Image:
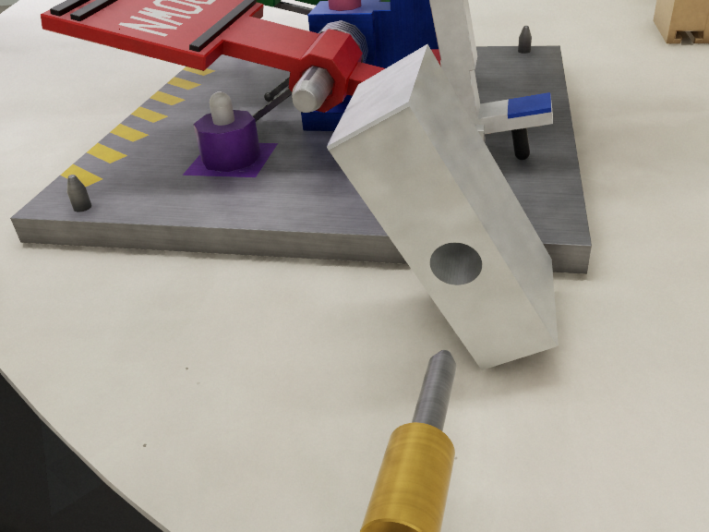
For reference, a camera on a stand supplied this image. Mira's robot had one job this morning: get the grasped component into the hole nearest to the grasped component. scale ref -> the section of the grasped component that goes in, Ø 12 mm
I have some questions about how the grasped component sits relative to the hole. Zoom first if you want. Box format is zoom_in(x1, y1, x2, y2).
zoom_in(270, 182, 620, 532)
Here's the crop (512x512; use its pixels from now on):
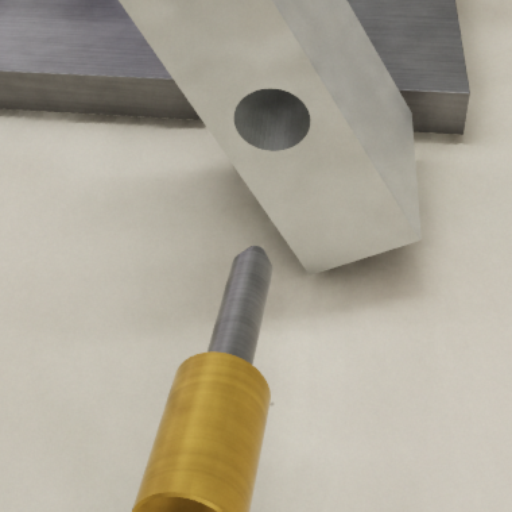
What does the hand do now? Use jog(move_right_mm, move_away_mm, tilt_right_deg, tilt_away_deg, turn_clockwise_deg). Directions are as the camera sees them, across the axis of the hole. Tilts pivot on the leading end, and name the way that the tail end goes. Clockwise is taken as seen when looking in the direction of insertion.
jog(-0.1, 0.0, 4, 8, 0)
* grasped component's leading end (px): [256, 253]
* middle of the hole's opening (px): [271, 120]
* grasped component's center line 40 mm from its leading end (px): [205, 454]
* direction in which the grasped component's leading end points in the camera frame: [0.26, -0.45, 0.85]
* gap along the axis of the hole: 34.1 mm
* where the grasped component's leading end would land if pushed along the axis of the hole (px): [272, 120]
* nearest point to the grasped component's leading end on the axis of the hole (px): [255, 253]
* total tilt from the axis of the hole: 9 deg
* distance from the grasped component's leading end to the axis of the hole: 0.1 mm
